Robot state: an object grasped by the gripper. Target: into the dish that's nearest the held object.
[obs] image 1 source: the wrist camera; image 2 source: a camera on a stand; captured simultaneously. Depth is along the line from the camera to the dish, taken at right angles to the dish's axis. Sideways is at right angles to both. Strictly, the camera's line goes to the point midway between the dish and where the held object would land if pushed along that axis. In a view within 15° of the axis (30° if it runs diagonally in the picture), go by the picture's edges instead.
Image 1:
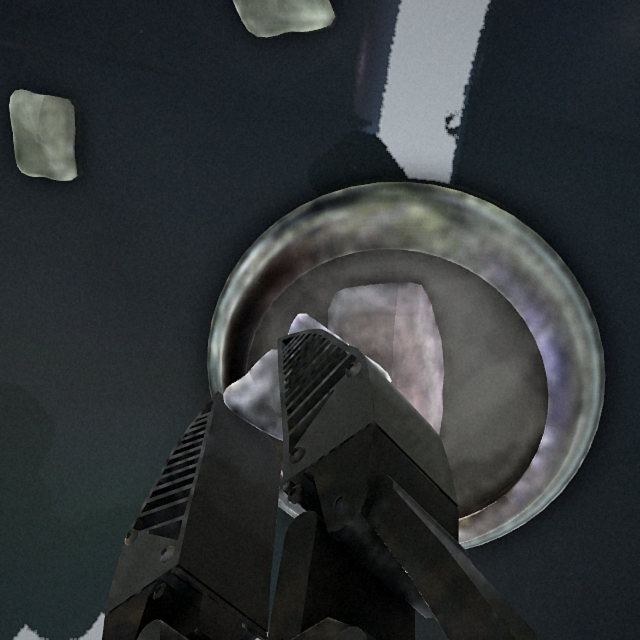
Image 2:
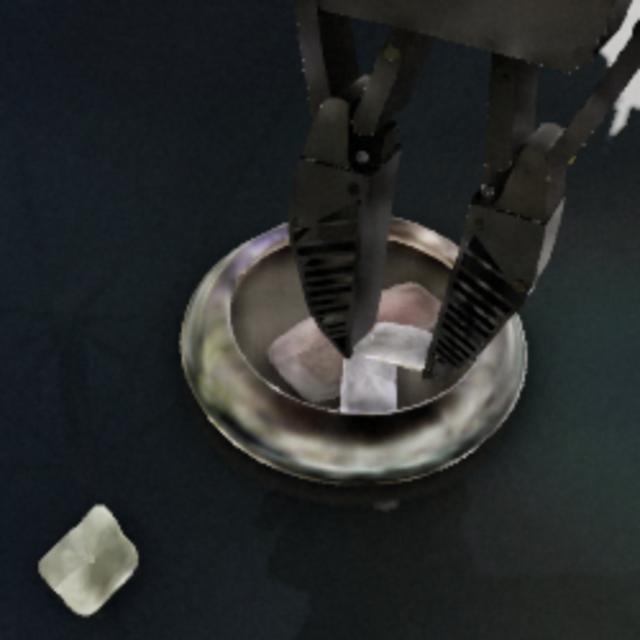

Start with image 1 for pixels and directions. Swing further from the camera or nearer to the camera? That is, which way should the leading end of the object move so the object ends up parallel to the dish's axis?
further
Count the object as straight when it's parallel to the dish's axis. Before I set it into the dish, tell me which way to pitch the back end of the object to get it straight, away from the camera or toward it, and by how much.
Toward the camera by 9°
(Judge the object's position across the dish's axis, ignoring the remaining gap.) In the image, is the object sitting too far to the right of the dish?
No
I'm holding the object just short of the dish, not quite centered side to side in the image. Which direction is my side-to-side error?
Leftward.
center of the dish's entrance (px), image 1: x=389, y=399
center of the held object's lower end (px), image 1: x=282, y=398
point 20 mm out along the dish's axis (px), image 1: x=381, y=428
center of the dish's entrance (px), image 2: x=359, y=308
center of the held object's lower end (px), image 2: x=399, y=348
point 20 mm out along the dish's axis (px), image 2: x=365, y=267
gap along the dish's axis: 10.9 mm
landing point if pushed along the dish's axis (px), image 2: x=395, y=370
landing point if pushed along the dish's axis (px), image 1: x=291, y=384
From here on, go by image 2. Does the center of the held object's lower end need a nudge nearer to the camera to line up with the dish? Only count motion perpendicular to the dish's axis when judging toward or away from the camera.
no
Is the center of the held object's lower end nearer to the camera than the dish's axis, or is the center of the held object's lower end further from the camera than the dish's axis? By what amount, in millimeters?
nearer, 25.0 mm
